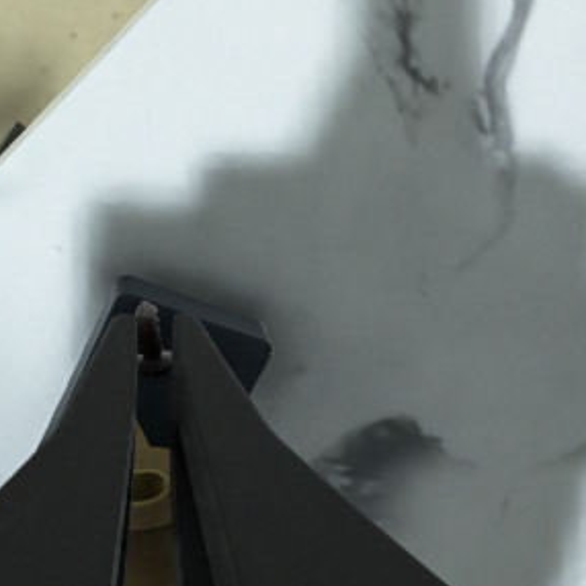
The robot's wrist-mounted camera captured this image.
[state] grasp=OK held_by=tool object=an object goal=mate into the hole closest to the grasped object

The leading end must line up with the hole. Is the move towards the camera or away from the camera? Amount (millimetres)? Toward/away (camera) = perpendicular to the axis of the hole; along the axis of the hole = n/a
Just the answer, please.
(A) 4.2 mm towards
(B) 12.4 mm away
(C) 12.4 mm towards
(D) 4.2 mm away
D
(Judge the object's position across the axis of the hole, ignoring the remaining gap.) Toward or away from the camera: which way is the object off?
Toward the camera
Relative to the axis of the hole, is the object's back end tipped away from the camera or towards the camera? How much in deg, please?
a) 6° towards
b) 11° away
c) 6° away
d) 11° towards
c
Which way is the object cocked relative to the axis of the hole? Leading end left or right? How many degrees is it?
1° right
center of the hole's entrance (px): [140, 486]
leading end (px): [155, 373]
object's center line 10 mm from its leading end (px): [146, 310]
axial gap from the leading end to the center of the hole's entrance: 23.9 mm
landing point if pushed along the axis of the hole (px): [171, 497]
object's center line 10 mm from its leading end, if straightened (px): [147, 313]
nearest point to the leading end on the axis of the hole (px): [121, 364]
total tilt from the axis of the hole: 6°
